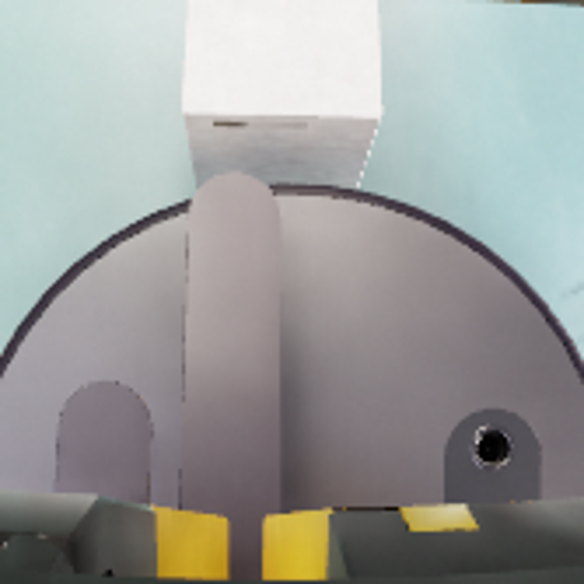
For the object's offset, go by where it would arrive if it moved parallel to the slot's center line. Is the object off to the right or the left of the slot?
It's off to the left.
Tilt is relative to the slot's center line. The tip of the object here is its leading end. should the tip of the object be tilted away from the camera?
no
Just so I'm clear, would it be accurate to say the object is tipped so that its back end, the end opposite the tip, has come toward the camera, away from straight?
Yes
